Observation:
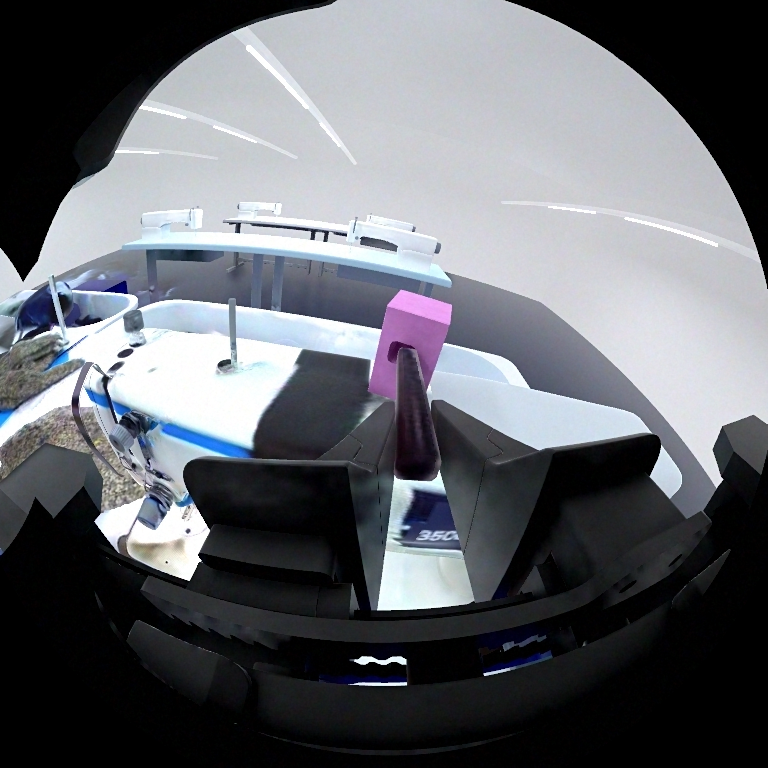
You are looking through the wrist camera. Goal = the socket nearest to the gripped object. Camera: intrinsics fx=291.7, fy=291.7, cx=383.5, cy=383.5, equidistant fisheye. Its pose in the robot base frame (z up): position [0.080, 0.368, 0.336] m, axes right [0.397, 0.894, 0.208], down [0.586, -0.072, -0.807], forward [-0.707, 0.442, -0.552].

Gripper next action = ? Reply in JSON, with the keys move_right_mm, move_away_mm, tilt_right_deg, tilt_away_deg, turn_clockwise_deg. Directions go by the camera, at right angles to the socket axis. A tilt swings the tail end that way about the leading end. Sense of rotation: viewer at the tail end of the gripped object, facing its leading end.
{"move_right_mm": -3.2, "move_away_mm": 2.2, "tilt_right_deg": -11, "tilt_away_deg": 5, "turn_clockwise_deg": 7}
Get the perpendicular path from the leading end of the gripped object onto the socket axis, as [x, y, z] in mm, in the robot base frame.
[-2.1, -2.7, -1.8]
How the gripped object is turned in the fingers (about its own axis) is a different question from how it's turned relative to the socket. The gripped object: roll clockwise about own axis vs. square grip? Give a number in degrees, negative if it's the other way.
8
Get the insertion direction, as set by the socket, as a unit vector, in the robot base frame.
[-0.79, 0.62, 0.00]
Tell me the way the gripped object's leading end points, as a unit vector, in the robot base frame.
[-0.90, 0.44, -0.06]
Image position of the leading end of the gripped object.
(406, 355)
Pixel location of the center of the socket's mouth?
(401, 354)
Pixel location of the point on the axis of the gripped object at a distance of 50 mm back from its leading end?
(411, 406)
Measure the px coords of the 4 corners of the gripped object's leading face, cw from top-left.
(398, 346), (417, 348), (414, 364), (396, 362)
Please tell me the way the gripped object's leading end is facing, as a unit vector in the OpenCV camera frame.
[0.03, -0.51, 0.86]
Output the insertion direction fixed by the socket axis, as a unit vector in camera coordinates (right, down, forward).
[0.24, -0.51, 0.83]
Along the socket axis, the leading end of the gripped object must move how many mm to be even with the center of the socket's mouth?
2.9 mm
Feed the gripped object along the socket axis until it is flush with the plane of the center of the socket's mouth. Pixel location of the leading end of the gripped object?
(407, 353)
